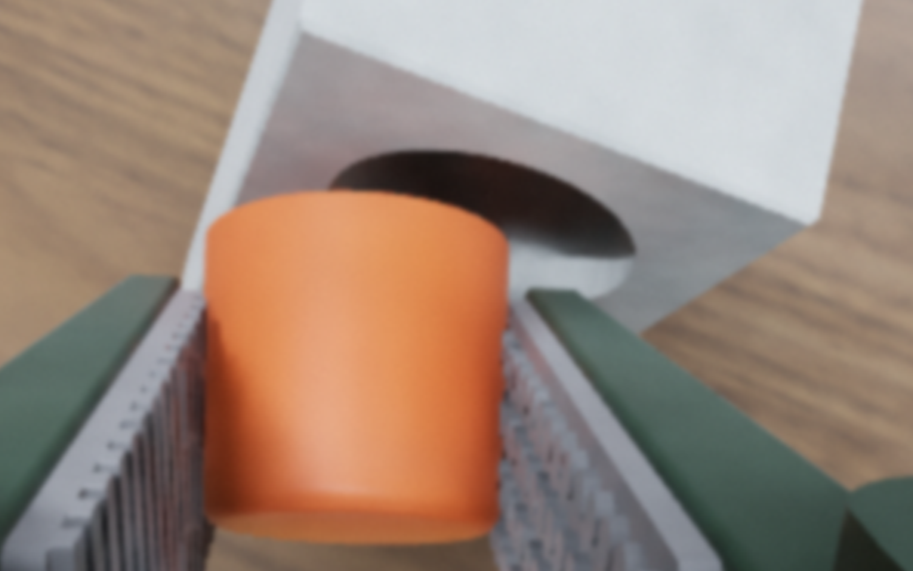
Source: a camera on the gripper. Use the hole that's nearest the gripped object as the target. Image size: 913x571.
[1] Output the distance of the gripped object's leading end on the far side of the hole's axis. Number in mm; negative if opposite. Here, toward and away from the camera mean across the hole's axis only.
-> 1.9

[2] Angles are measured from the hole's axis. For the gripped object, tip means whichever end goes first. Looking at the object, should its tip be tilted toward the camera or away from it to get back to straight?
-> away

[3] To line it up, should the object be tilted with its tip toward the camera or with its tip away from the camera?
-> Tilt it 5° with its tip away from the camera.

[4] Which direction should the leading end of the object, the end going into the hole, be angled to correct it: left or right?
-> right

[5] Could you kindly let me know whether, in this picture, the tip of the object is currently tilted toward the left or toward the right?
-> The tip is tilted toward the left.
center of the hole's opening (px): (479, 236)
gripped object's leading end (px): (357, 248)
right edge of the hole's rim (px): (630, 273)
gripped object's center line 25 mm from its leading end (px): (350, 525)
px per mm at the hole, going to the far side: 5.0
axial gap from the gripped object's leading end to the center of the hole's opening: 3.0 mm
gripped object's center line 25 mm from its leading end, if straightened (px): (297, 514)
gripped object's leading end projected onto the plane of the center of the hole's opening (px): (364, 217)
